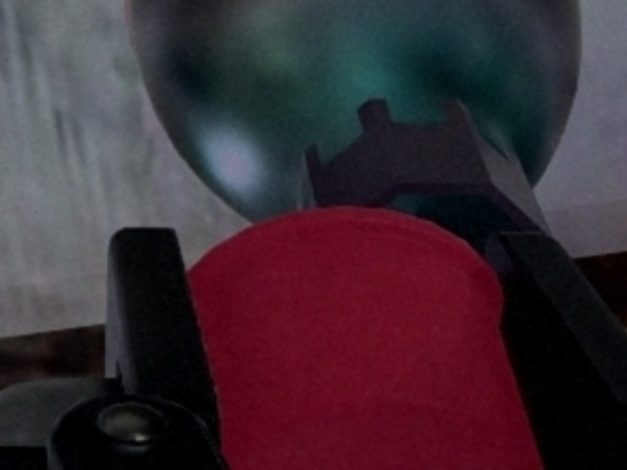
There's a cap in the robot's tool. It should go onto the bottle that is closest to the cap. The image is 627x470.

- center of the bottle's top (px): (434, 279)
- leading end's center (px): (332, 332)
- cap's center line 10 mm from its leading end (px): (349, 416)
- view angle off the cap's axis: 48°
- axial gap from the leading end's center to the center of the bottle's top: 19.5 mm
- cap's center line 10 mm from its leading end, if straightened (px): (349, 402)
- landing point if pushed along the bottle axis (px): (303, 215)
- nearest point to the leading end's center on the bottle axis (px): (477, 401)
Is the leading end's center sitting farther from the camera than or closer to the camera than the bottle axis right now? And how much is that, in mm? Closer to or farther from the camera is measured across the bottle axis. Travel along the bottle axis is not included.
11.9 mm closer
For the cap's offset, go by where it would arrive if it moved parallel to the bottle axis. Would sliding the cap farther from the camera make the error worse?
No
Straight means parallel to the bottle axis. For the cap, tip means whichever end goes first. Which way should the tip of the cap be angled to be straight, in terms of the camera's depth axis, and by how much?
Away from the camera, 9°
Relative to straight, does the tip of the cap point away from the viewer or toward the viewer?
toward
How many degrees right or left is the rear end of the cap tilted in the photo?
2° left.
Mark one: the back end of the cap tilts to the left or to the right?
left
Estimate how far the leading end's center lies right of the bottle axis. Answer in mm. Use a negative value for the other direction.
-11.4
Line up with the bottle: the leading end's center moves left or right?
right
